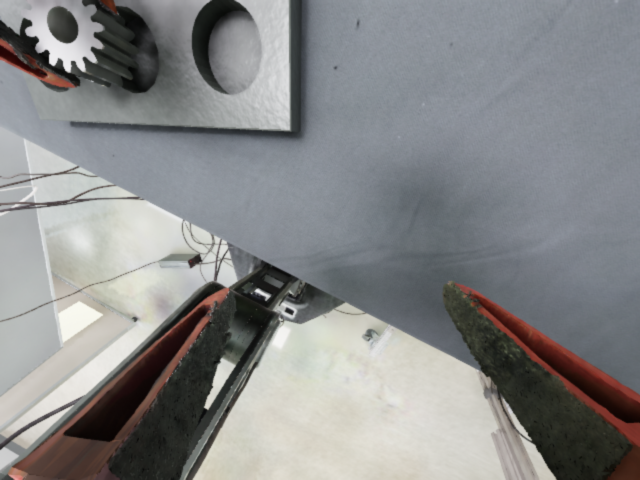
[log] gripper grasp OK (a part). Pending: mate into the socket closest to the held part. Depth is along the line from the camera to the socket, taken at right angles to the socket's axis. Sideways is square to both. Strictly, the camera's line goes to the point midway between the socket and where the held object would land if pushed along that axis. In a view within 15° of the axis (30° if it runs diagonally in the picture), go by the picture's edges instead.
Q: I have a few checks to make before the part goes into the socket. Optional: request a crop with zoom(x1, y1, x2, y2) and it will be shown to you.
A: zoom(10, 0, 190, 180)
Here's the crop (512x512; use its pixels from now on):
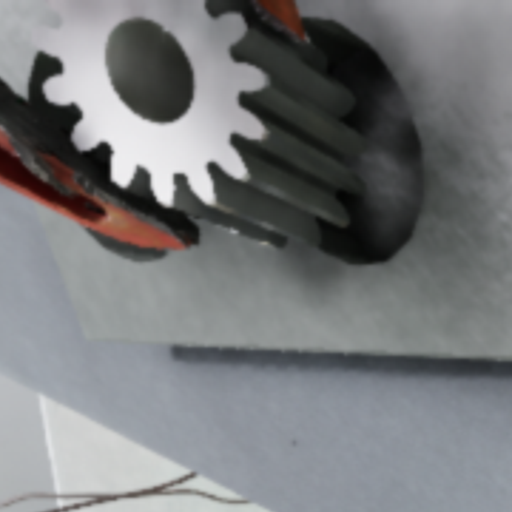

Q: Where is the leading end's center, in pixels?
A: (271, 138)

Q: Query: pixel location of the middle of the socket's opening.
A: (336, 148)

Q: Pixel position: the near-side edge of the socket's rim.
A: (424, 176)

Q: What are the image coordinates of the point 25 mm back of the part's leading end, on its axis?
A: (150, 72)

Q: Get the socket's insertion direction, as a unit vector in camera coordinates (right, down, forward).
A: [0.24, -0.39, 0.89]

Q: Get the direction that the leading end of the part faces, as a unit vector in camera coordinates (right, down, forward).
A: [0.02, -0.28, 0.96]

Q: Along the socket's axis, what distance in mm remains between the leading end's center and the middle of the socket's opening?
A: 7 mm

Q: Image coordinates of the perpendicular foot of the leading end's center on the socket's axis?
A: (304, 138)

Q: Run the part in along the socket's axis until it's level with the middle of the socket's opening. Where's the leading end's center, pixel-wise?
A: (304, 149)

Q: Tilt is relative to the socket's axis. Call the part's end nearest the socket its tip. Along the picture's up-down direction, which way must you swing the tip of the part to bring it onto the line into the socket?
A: Upward

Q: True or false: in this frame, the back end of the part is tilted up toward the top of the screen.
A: True

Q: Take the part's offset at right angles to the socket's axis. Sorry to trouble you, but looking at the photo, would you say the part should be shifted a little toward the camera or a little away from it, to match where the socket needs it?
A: toward

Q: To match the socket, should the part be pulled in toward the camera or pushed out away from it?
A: Pulled in

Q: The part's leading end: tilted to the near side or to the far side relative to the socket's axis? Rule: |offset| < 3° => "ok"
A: Far side

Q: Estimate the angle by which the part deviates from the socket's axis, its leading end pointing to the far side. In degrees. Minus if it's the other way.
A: 10
